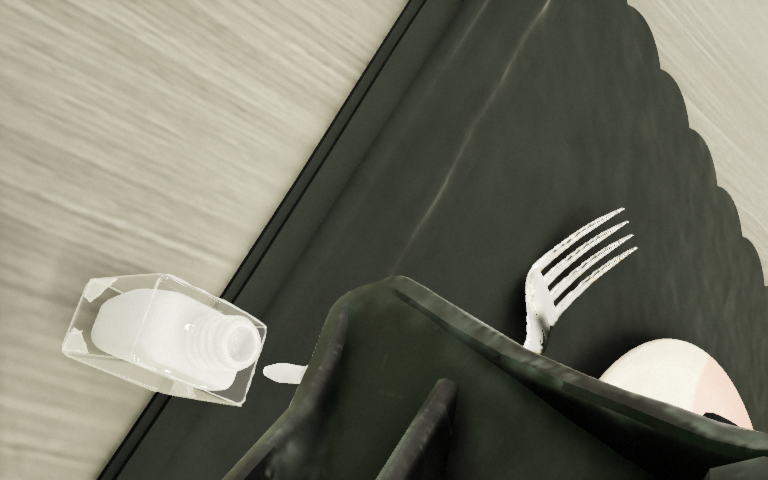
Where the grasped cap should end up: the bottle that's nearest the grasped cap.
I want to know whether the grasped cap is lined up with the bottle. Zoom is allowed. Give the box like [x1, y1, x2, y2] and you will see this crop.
[160, 270, 320, 430]
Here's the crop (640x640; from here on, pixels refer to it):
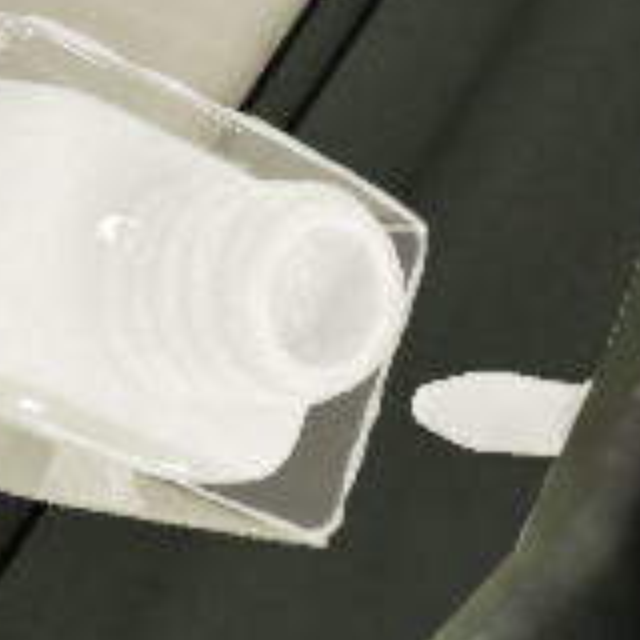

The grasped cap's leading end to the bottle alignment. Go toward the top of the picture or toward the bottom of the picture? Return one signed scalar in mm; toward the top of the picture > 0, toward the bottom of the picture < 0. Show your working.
Leading end at (431, 404), bottle at (328, 296)
Gap along the axis ≈ 14.8 mm
Pushed straight in, it lands at (245, 388)
Its miss has a component of 97.4 px toward the bottom of the picture
Scale that way ≈ 19.7 px/mm
Offset = 97.4 / 19.7 = 4.9 mm
Final answer: 4.9

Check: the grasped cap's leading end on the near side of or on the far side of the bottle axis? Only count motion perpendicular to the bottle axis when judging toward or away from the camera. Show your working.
Leading end at (431, 404), bottle at (328, 296)
Gap along the axis ≈ 14.8 mm
Pushed straight in, it lands at (245, 388)
Its miss has a component of 75.4 px to the near side
Scale that way ≈ 15.69 px/mm
Offset = 75.4 / 15.69 = 4.8 mm
Final answer: Near side

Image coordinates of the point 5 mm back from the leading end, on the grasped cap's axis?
(498, 412)

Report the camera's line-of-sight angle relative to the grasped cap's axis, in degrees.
39

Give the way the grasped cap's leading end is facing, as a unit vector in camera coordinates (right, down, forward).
[-0.71, 0.02, 0.70]

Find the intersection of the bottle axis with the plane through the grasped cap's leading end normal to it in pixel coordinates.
(516, 306)
